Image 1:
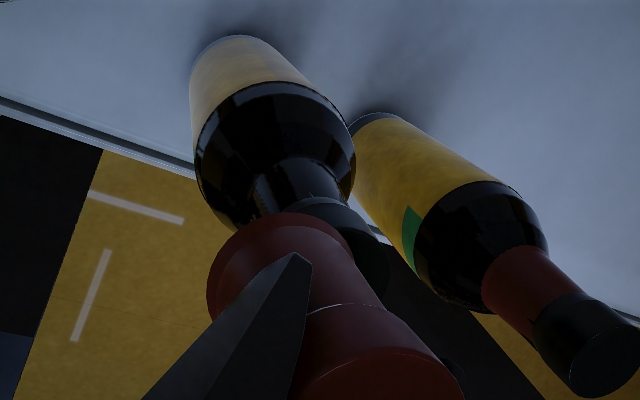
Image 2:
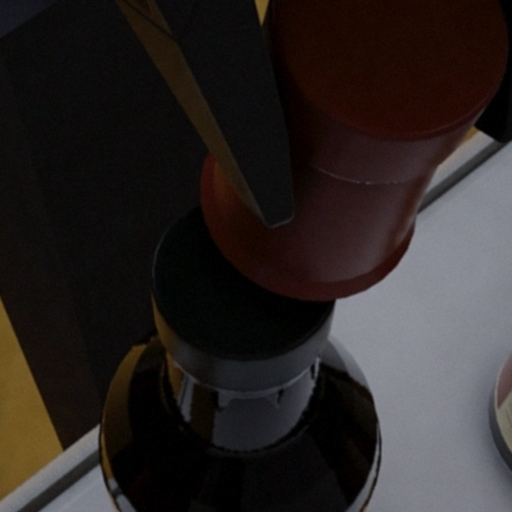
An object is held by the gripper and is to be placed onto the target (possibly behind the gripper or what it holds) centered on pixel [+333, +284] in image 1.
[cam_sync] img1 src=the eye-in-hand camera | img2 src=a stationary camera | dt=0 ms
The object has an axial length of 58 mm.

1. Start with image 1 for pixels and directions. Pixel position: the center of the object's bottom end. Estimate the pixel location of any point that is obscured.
(284, 287)
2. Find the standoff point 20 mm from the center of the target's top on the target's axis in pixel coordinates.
(357, 330)
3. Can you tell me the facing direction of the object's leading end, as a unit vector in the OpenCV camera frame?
[-0.30, -0.25, 0.92]
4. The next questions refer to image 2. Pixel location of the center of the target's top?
(245, 271)
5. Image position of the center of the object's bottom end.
(310, 197)
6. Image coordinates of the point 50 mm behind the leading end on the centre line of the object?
(380, 58)
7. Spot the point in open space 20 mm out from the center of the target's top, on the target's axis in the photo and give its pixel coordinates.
(247, 218)
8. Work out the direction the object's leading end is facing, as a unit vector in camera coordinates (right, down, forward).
[-0.19, 0.24, 0.95]
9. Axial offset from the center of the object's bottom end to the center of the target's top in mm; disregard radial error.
7.1 mm
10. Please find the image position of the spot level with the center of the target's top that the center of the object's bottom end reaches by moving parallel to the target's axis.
(307, 216)
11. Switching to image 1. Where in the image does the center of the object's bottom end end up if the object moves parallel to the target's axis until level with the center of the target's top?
(279, 272)
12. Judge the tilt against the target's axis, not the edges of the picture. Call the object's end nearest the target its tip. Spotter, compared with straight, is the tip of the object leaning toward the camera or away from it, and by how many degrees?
Away from the camera, 8°
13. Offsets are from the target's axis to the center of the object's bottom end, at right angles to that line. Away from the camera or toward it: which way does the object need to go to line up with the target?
away
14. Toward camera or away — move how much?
10.5 mm away from the camera.
